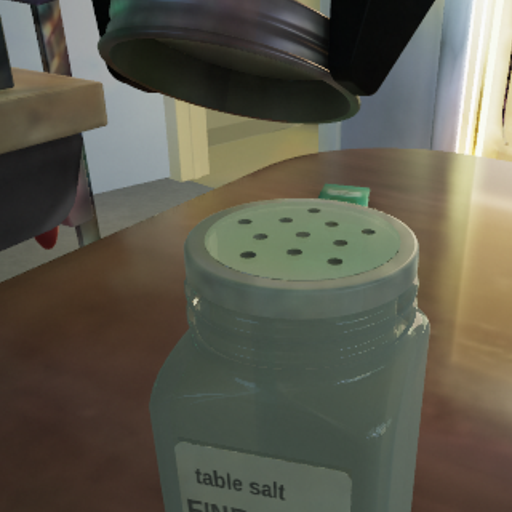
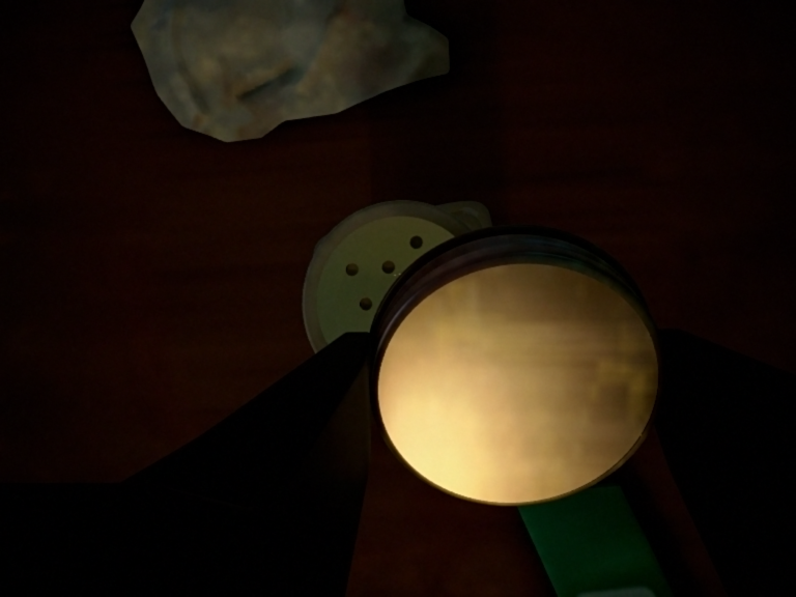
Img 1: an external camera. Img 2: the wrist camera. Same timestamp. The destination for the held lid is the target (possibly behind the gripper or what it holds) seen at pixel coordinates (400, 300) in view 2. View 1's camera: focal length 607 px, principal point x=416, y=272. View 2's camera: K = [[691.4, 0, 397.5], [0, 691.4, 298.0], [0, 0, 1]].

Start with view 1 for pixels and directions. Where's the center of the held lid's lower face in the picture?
x=236, y=89
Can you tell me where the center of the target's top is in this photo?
x=304, y=235
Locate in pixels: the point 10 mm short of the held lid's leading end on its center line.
x=244, y=35
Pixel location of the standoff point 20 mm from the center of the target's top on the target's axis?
x=303, y=117
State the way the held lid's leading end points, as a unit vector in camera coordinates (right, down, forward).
[-0.15, 0.99, -0.02]
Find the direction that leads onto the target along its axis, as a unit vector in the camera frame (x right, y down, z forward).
[-0.08, 0.89, 0.44]
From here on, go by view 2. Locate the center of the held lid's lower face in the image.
x=508, y=357
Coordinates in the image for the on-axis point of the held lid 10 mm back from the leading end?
x=515, y=391
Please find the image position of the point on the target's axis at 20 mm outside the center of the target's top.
x=381, y=295
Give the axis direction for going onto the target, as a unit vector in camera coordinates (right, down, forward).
[0.15, 0.05, 0.99]
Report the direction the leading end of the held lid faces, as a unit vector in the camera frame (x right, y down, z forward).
[0.03, -0.41, 0.91]
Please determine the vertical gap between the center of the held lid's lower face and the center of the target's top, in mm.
20 mm
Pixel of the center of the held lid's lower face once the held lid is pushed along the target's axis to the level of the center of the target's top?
x=507, y=353
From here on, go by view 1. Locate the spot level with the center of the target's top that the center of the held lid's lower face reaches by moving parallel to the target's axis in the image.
x=241, y=195
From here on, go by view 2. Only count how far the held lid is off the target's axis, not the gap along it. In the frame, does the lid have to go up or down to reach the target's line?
It has to go up in the frame.
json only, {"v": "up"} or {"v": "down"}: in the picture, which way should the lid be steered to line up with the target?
{"v": "up"}
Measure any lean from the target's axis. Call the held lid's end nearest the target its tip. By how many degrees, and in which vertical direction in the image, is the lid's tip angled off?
27° up
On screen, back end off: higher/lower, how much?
Lower, 27°
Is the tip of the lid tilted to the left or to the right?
The tip is tilted to the left.
